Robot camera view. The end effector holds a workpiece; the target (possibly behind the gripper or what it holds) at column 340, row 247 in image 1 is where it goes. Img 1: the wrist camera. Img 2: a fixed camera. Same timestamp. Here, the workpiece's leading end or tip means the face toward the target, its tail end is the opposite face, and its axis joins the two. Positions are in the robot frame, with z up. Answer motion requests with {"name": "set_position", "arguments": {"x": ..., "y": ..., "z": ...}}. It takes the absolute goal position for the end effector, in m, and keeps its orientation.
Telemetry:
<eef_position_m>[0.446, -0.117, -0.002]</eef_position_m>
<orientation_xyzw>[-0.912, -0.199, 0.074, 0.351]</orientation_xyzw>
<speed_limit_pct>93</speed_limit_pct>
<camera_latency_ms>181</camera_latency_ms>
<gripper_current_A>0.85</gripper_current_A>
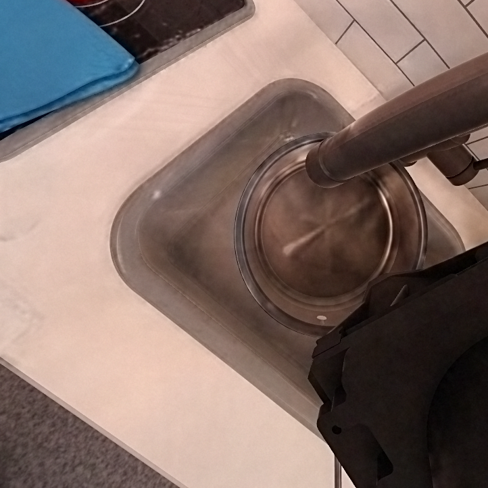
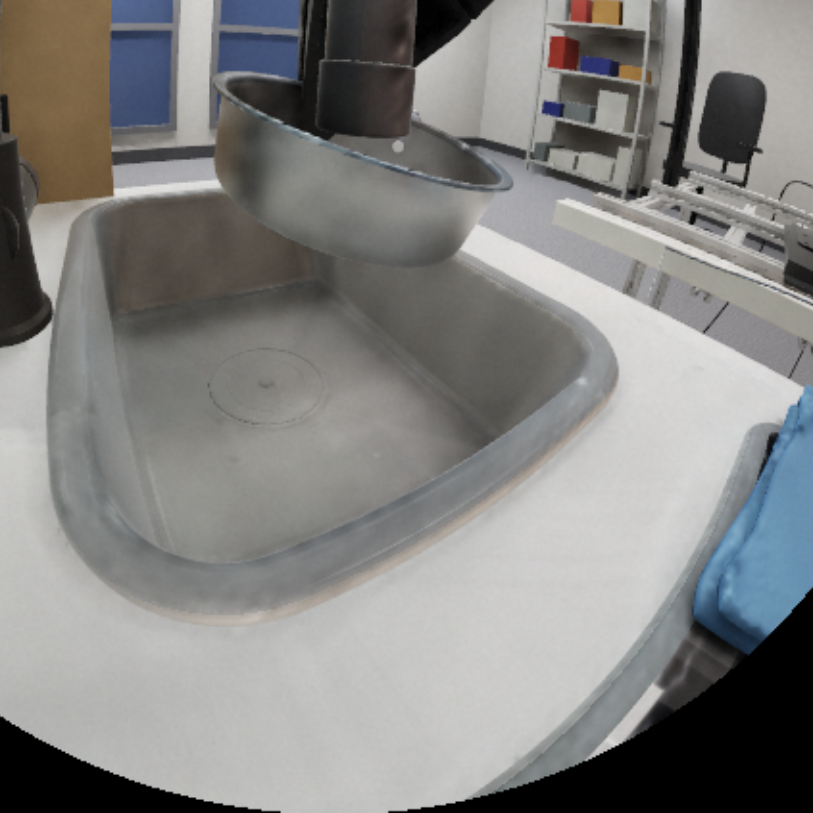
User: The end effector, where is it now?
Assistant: [0.446, -0.117, -0.002]
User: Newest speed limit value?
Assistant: 93%
